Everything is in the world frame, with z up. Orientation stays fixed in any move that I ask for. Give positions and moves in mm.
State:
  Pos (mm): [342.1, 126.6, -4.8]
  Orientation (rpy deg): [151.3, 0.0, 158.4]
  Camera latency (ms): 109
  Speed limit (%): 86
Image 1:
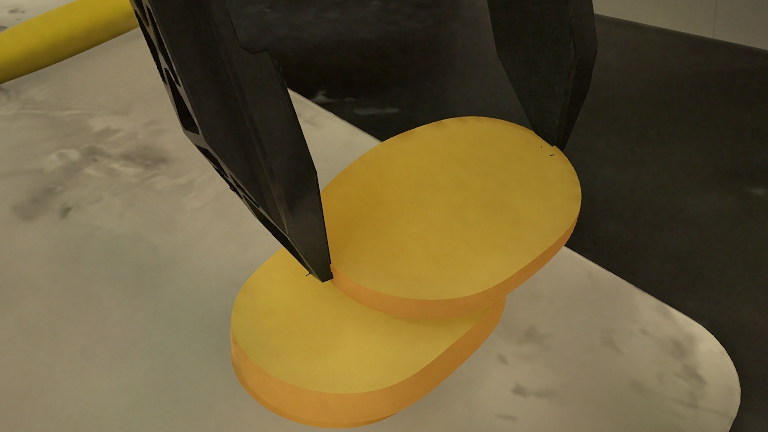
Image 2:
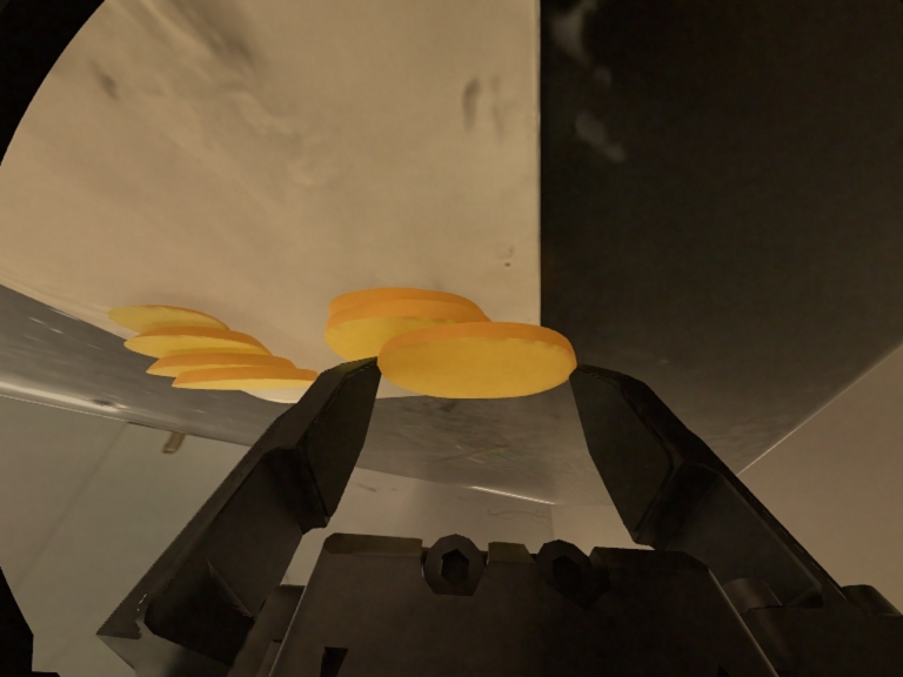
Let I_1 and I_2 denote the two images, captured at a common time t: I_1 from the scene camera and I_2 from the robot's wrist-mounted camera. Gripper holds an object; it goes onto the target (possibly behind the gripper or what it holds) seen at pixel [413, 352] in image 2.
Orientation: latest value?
[151.3, 0.0, 158.4]
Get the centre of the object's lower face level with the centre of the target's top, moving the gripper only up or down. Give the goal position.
[342.1, 126.6, -10.2]
